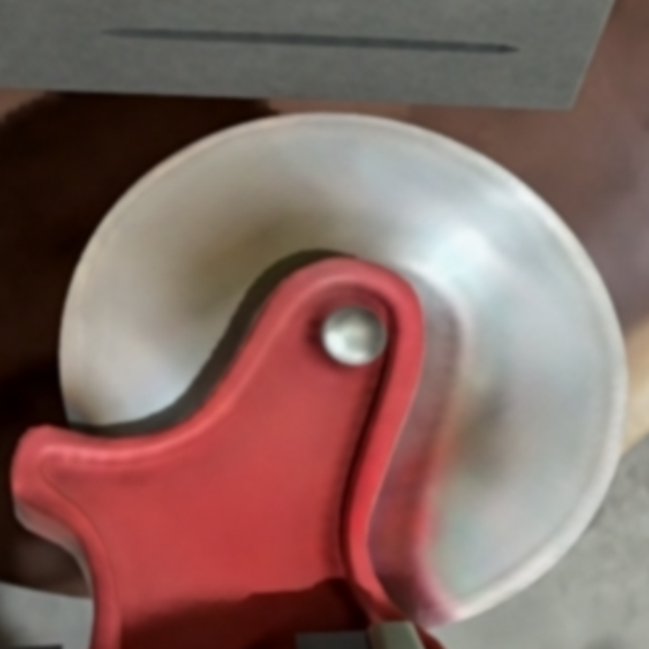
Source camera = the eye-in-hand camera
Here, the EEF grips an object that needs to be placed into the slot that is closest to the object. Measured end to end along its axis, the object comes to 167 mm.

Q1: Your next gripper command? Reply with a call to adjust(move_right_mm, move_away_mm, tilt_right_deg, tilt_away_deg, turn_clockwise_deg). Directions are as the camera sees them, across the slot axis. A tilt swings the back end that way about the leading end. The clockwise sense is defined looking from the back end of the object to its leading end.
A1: adjust(-2.7, 0.3, 0, 0, 0)
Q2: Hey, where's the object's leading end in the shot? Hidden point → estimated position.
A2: [335, 113]
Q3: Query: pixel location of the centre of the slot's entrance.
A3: [312, 40]
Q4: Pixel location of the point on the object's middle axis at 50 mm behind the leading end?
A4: [353, 458]
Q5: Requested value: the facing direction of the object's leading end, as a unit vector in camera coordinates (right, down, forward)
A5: [-0.03, -0.78, 0.63]
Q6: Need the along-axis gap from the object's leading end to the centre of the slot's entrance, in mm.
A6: 13 mm
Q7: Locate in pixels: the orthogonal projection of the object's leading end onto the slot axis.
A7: [315, 115]
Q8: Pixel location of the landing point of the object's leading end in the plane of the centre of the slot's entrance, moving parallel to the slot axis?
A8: [331, 38]
